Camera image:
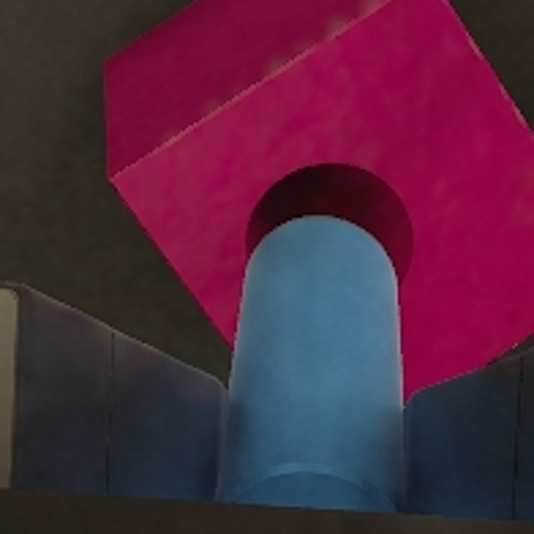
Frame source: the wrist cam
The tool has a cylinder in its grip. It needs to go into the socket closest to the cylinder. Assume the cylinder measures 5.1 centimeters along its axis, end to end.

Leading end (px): (321, 284)
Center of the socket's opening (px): (329, 244)
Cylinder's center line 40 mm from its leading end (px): (314, 485)
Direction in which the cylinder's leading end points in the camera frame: [0.05, -0.28, 0.96]
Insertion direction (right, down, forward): [-0.09, -0.25, 0.97]
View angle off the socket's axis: 23.1°
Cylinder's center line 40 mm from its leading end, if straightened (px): (379, 472)
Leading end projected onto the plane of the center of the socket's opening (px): (291, 189)

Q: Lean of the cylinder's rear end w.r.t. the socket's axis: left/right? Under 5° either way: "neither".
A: Left

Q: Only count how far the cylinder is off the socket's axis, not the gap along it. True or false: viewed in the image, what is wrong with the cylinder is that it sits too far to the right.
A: False

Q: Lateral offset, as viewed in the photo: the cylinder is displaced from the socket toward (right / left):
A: Left

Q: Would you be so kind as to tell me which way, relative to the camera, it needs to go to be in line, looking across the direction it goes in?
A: Away from the camera

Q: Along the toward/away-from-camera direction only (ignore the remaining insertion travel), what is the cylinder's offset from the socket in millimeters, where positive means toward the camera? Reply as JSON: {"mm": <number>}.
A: {"mm": 8}
